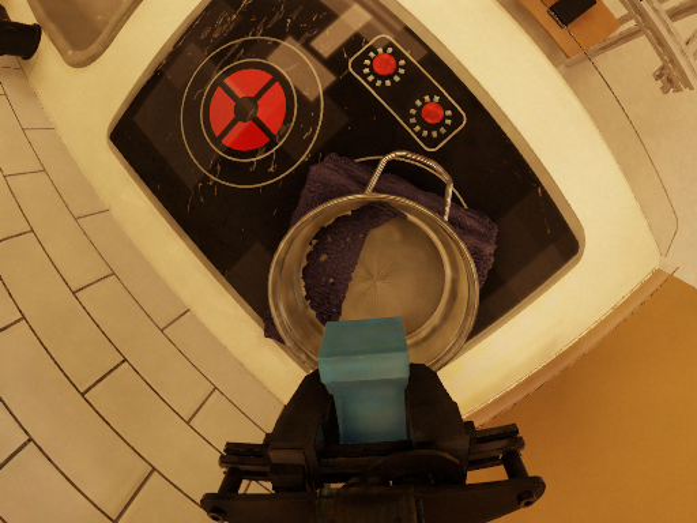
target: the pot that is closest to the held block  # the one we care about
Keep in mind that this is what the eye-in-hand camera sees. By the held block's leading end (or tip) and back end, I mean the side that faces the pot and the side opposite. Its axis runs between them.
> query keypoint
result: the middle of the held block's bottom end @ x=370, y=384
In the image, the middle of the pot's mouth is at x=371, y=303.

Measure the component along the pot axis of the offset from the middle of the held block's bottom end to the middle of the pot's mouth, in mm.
25

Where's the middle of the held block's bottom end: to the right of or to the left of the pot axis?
right

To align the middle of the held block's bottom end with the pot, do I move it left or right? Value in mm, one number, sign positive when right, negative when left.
-5

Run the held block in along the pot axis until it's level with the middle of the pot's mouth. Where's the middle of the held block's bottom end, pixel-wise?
x=373, y=354

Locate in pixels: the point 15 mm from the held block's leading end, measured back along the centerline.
x=369, y=406

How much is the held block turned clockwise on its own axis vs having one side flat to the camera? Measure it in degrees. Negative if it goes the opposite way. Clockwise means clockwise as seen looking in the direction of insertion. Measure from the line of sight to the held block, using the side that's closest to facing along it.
-4.4

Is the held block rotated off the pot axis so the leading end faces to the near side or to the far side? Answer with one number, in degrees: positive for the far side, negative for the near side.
1.4

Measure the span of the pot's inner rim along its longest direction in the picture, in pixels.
204

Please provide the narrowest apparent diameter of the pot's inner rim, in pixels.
187

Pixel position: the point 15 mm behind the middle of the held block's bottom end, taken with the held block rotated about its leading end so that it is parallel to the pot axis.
x=366, y=406

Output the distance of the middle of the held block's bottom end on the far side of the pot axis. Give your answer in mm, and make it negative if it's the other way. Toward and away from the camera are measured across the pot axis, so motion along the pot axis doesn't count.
26

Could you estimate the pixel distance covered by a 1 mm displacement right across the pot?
2.2

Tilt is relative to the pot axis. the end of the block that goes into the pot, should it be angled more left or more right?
right

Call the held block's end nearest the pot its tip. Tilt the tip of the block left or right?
Right

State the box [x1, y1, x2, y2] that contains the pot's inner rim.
[272, 197, 475, 387]

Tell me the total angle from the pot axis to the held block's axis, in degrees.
4.5
